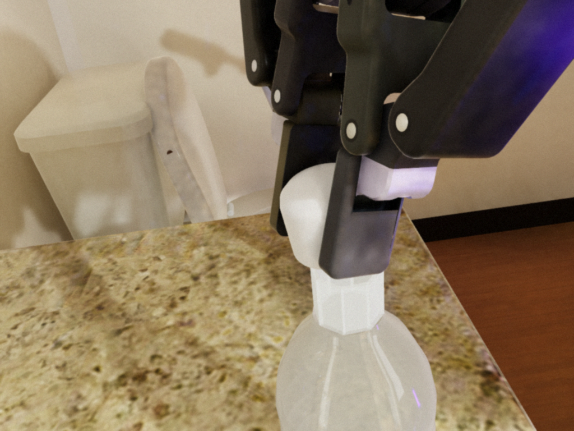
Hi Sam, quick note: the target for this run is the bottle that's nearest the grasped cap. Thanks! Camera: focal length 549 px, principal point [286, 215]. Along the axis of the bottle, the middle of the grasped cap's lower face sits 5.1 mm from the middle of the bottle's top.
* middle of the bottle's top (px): [346, 266]
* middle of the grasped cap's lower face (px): [335, 241]
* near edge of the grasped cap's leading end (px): [337, 269]
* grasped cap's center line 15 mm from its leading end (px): [326, 202]
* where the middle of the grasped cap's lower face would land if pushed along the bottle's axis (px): [336, 253]
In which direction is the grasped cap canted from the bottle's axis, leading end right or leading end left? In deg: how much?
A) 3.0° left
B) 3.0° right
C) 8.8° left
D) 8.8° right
D
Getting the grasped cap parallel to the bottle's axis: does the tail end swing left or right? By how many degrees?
8.8° right
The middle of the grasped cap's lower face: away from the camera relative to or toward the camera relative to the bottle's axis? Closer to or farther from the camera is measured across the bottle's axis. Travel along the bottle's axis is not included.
away
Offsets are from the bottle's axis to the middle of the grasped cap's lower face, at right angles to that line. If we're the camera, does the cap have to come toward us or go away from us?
toward us
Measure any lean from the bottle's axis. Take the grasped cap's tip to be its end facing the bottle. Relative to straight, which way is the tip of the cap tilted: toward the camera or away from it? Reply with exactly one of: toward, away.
away
